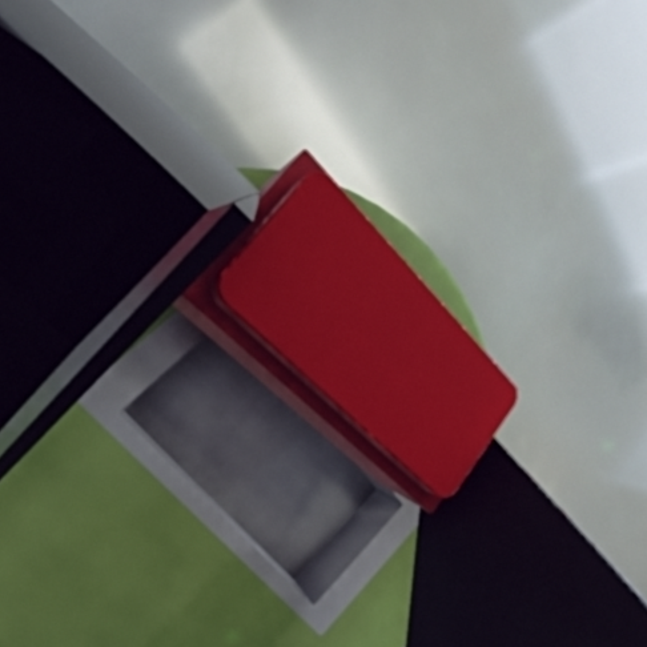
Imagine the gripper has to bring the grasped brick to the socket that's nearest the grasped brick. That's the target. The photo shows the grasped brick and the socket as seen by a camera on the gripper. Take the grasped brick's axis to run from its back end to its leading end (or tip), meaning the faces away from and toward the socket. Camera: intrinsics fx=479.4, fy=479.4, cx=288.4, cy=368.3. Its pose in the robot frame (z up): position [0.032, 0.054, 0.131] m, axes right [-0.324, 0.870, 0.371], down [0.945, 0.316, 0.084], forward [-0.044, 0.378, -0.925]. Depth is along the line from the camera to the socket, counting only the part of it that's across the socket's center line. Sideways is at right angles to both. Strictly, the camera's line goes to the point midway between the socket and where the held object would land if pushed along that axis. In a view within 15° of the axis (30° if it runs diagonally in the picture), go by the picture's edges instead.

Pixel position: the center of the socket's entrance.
[279, 464]
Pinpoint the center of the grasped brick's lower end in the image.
[328, 343]
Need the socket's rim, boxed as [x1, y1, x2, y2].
[118, 304, 403, 606]
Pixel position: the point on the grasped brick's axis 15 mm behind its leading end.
[363, 346]
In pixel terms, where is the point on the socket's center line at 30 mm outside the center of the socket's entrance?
[343, 513]
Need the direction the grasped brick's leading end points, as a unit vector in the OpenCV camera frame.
[-0.36, -0.09, 0.93]
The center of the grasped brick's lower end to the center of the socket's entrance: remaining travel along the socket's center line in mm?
4.5 mm
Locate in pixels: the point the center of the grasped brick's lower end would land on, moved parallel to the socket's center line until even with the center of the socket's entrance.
[319, 342]
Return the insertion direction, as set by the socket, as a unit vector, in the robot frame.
[0.00, 0.00, -1.00]
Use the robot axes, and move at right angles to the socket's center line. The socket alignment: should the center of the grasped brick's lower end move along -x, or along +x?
+x
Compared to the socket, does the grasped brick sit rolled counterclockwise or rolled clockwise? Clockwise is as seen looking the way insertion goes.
counterclockwise
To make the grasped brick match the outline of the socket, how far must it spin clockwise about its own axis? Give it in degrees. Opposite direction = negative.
8.3
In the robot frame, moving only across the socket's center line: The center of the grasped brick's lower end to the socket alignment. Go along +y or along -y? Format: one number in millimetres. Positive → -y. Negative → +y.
-0.2
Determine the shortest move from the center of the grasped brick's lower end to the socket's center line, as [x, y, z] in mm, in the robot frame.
[28.6, 0.2, 0.0]
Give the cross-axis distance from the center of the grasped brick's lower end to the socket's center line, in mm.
28.6
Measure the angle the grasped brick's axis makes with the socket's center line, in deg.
1.0
